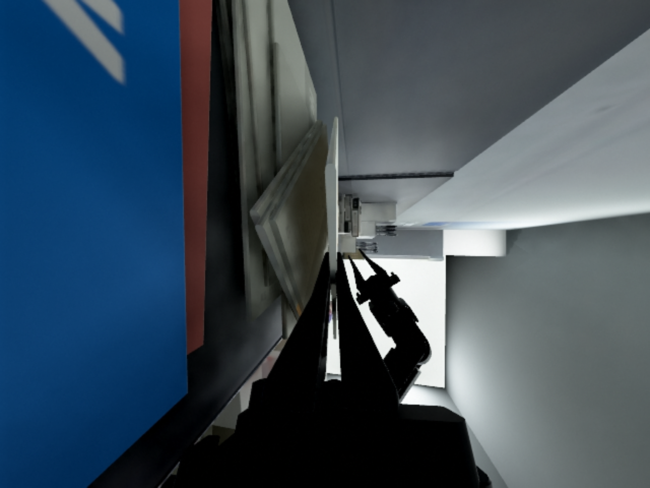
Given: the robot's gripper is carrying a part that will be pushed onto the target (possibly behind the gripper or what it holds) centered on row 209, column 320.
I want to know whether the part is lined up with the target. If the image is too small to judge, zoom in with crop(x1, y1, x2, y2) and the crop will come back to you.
crop(60, 70, 410, 420)
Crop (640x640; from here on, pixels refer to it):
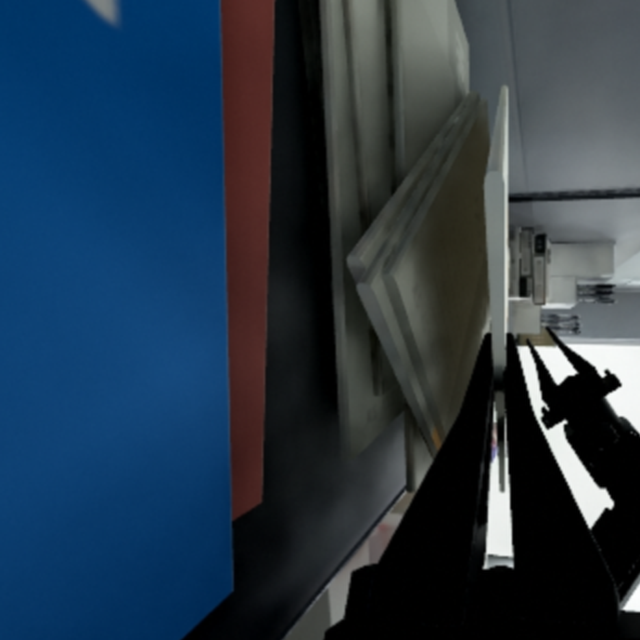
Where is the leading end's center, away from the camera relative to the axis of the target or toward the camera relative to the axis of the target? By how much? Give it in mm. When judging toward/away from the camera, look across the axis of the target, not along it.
Can't tell exactly from this view: somewhere between 23.0 mm toward and 1.0 mm away. I'd look again from closer, or from another side.
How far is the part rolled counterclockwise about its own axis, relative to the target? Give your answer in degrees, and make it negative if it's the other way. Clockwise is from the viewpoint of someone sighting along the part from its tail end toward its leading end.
-5
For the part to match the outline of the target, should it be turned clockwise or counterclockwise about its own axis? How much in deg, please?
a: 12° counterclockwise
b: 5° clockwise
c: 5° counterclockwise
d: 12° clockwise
c
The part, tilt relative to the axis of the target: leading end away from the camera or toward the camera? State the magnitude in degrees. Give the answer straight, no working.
Toward, 5°
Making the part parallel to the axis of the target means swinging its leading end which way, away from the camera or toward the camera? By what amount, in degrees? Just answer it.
Away, 5°
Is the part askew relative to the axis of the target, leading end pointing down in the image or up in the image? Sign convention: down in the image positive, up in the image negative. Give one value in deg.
0
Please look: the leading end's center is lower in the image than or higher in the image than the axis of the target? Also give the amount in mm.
Higher, 1.8 mm
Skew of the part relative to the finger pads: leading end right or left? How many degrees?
Can't tell exactly from this view: somewhere between 102° left and 50° left. A closer look or another angle would help.
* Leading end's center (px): [500, 251]
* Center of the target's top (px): [475, 254]
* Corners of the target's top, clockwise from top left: [487, 97], [498, 248], [458, 471], [393, 275]
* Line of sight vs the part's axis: 88°
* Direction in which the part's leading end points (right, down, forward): [-1.00, 0.01, 0.08]
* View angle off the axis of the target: 79°
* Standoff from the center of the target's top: 15.1 mm
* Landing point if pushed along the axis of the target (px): [473, 251]
